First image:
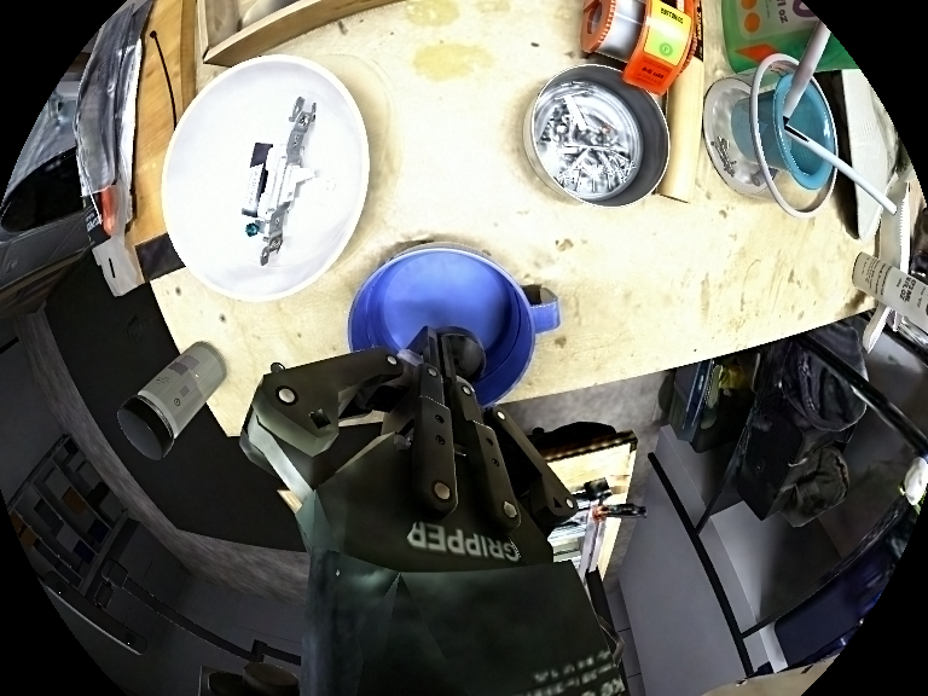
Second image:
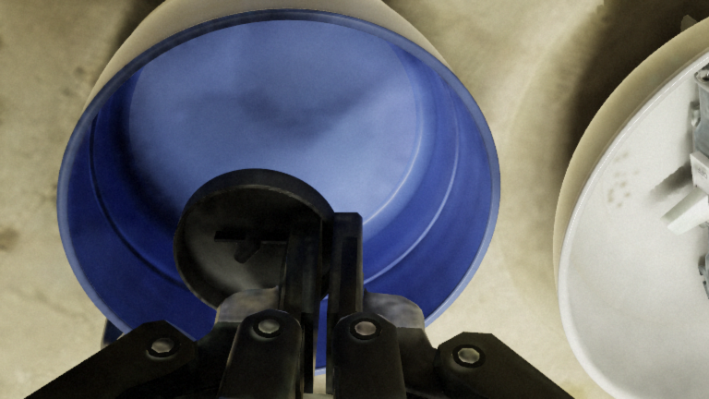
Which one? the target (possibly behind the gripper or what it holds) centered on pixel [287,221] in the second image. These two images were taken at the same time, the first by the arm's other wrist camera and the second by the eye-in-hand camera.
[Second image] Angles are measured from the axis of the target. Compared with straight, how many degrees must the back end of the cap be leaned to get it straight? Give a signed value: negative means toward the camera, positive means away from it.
+2°
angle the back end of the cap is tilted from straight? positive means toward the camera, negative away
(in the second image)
+2°
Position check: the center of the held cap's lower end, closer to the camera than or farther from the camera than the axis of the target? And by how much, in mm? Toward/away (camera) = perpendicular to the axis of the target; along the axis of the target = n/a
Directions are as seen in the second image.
Closer, 0.8 mm
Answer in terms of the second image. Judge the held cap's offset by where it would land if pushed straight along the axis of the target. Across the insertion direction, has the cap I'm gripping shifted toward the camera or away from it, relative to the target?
It has shifted toward the camera.
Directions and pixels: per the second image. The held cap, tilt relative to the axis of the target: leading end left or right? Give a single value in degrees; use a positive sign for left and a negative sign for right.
-8
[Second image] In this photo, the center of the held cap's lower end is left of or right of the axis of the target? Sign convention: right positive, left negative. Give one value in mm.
-6.6
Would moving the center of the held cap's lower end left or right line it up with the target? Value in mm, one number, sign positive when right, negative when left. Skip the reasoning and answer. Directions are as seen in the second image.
6.6
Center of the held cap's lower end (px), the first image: (449, 355)
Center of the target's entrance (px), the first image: (440, 343)
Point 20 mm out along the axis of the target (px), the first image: (438, 361)
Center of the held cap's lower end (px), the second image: (260, 237)
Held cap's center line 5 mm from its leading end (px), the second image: (258, 249)
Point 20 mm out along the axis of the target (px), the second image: (293, 272)
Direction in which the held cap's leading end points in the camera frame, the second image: [0.01, -0.52, 0.85]
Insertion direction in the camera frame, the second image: [-0.14, -0.54, 0.83]
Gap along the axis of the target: 6.5 mm
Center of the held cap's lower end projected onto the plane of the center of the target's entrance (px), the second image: (259, 221)
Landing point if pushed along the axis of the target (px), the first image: (449, 350)
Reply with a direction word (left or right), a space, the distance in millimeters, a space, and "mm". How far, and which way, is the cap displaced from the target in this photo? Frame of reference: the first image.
right 5.3 mm
